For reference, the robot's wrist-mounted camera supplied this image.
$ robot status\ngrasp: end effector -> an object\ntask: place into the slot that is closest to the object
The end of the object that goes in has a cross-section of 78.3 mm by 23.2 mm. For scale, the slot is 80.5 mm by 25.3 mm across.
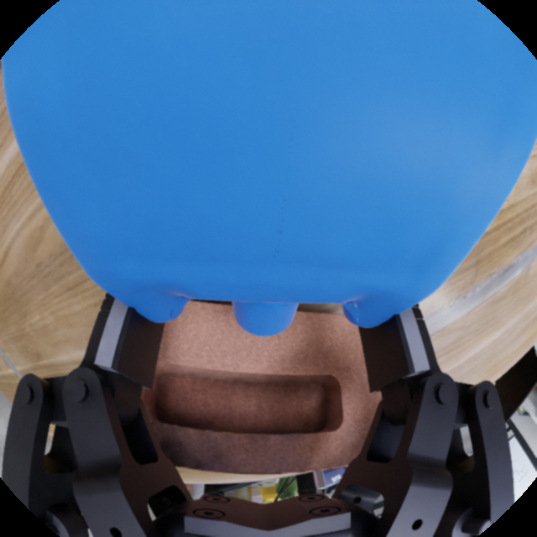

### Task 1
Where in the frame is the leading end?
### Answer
(264, 309)

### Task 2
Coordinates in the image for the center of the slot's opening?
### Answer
(245, 403)

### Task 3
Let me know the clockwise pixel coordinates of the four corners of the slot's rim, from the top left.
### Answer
(150, 359), (339, 374), (344, 430), (140, 418)

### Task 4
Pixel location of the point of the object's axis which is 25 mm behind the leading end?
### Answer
(270, 254)

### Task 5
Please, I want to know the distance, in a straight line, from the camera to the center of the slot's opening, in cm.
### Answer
9.5 cm

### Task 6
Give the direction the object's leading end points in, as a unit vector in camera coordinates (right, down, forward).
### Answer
[-0.07, 0.64, 0.77]

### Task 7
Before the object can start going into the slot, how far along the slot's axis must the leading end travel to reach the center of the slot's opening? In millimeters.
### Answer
Can't tell exactly when looking along the axis: probably 28 to 39 mm. A look from the side would settle it.

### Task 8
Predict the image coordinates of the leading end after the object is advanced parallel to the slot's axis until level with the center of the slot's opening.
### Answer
(253, 344)

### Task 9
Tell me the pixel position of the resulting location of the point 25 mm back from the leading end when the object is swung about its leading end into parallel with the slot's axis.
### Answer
(280, 255)

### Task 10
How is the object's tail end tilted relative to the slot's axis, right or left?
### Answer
left

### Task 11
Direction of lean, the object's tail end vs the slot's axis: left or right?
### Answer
left

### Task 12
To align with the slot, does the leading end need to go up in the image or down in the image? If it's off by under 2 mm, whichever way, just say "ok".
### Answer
down

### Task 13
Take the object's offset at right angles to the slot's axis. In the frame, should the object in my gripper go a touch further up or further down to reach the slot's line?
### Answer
down

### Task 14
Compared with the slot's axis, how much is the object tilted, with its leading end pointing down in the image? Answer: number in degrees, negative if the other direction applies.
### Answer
0

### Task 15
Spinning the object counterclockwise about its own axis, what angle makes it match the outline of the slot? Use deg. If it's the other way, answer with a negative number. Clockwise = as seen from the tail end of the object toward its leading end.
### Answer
-1

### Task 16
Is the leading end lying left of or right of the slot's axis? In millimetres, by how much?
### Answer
2 mm right
